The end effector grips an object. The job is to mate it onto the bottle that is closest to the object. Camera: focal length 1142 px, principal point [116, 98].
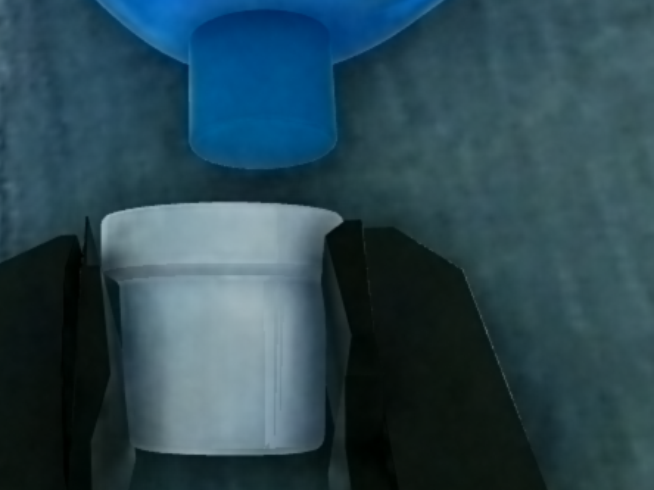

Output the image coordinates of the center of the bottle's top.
[262, 146]

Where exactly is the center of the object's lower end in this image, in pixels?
[221, 217]

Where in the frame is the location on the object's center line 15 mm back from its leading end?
[223, 362]

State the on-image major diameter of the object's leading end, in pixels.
240 px

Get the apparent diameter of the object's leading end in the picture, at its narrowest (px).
30 px

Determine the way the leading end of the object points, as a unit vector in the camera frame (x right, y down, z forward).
[0.00, -0.97, 0.23]

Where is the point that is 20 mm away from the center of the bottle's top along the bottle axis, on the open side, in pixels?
[268, 335]

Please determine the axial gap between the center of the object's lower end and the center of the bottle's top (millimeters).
6.8 mm

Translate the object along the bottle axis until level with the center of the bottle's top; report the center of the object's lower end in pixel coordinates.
[220, 158]

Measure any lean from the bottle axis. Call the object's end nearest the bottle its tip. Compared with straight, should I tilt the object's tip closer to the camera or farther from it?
Farther from the camera.

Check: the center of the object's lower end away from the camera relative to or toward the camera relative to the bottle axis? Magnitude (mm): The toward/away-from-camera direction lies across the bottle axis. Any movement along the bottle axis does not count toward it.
Away, 3.4 mm

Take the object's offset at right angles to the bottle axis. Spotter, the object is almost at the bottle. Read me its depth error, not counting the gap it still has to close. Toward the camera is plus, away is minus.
-3.4 mm
